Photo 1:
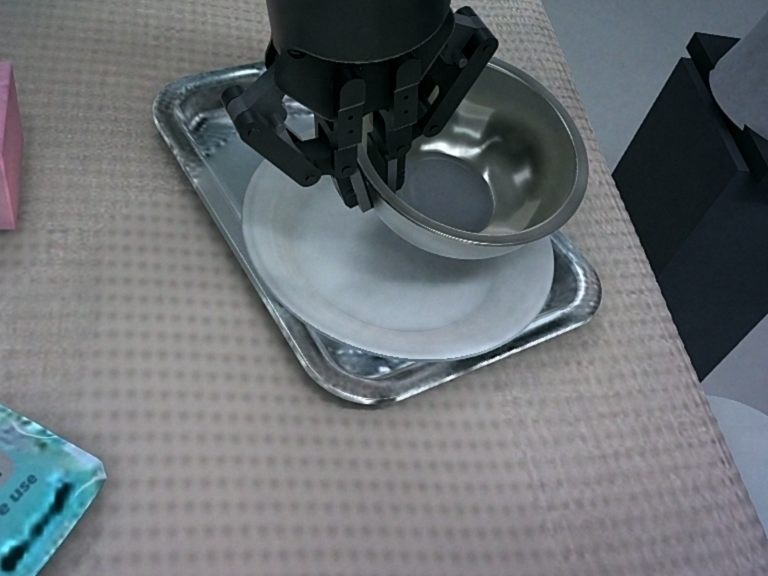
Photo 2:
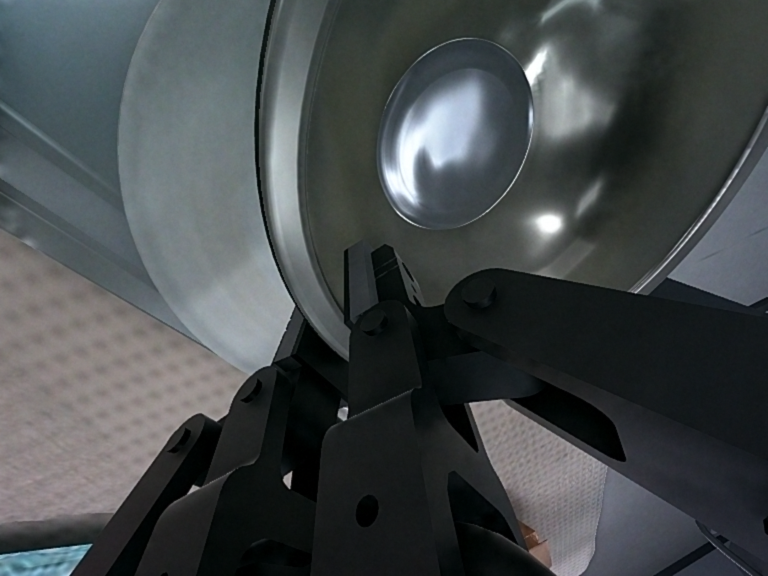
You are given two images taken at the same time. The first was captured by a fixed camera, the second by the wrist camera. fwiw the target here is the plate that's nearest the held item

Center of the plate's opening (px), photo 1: [403, 226]
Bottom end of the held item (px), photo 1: [443, 195]
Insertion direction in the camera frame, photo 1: [-0.21, 0.61, 0.76]
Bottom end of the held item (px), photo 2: [457, 147]
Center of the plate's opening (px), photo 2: [399, 220]
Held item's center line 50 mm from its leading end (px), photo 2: [561, 186]
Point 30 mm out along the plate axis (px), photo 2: [430, 242]
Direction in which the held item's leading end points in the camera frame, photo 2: [-0.32, -0.54, 0.78]
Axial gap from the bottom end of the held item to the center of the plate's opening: 6.1 mm
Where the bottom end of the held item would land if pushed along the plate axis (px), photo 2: [449, 147]
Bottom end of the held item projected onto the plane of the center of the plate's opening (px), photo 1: [440, 202]
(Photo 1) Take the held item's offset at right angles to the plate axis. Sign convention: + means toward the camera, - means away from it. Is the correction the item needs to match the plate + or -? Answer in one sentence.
The correction is +.
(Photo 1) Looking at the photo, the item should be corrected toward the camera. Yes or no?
Yes
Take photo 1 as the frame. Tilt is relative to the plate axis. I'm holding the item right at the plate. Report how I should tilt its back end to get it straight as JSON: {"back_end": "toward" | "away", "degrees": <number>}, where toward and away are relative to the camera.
{"back_end": "away", "degrees": 8}
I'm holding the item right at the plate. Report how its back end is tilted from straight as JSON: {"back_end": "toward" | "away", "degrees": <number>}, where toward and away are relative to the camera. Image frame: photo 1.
{"back_end": "toward", "degrees": 8}
